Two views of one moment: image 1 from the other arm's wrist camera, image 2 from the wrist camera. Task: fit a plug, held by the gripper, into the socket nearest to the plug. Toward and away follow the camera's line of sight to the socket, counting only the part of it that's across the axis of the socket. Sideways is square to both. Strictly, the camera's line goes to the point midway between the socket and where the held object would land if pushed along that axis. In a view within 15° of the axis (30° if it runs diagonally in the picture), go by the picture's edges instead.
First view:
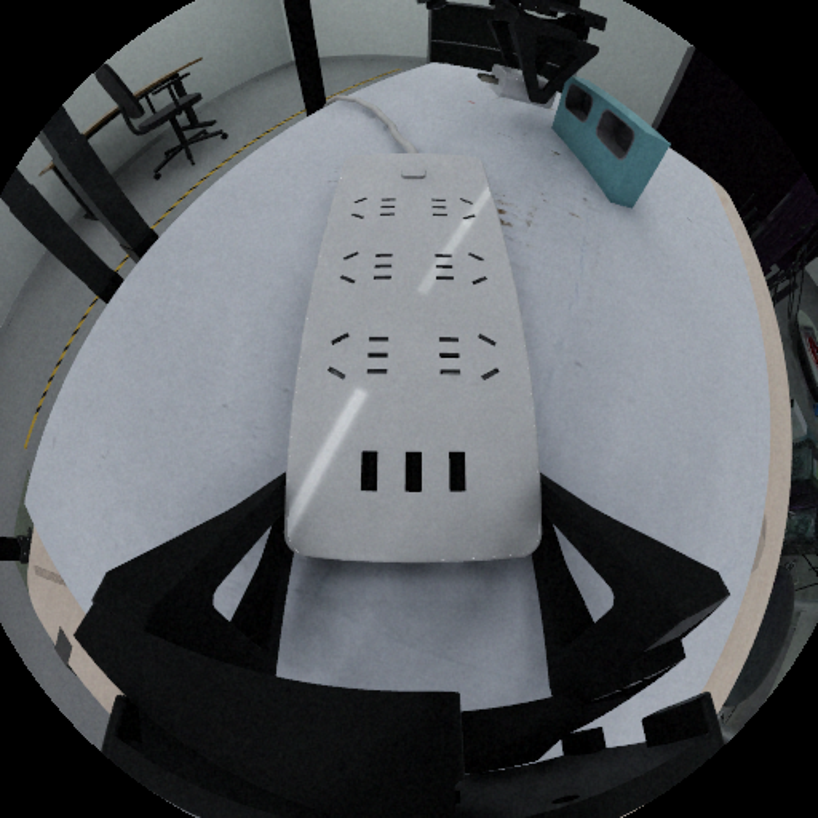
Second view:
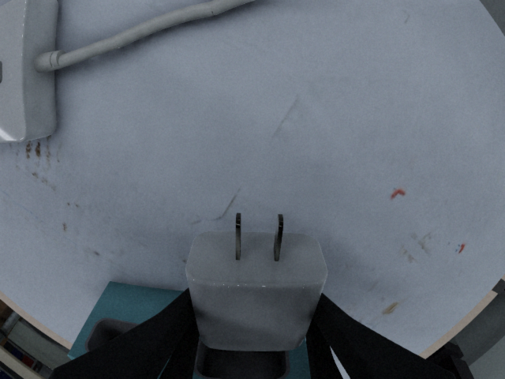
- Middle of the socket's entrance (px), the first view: [577, 102]
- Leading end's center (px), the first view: [546, 92]
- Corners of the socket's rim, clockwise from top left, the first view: [571, 82], [593, 98], [584, 124], [563, 105]
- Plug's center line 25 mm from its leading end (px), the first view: [521, 85]
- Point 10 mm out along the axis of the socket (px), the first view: [568, 99]
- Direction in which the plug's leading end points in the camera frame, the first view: [1.00, -0.01, 0.08]
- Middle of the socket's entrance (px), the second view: [241, 357]
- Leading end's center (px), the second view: [252, 327]
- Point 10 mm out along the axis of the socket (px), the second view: [241, 348]
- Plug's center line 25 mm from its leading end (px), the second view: [254, 296]
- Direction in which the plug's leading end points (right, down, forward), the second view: [-0.04, 0.88, 0.46]
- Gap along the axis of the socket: 31 mm
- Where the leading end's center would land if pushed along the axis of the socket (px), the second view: [251, 357]
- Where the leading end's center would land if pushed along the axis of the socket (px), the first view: [575, 100]

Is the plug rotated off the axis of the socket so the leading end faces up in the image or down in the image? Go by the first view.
Down

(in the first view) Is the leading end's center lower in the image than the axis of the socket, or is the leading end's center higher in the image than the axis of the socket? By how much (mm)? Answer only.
1 mm higher

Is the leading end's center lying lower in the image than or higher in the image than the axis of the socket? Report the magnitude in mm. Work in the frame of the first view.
1 mm higher

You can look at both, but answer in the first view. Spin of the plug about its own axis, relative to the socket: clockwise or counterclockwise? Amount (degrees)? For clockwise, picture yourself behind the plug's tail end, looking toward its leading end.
1° counterclockwise

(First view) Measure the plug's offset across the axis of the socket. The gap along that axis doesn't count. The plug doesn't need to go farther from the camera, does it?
No, it doesn't.

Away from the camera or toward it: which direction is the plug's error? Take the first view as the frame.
Away from the camera.

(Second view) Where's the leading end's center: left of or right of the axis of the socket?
Right

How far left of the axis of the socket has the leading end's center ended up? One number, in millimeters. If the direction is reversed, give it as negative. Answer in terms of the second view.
-5

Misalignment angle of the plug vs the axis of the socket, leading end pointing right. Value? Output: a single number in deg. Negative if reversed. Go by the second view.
-1
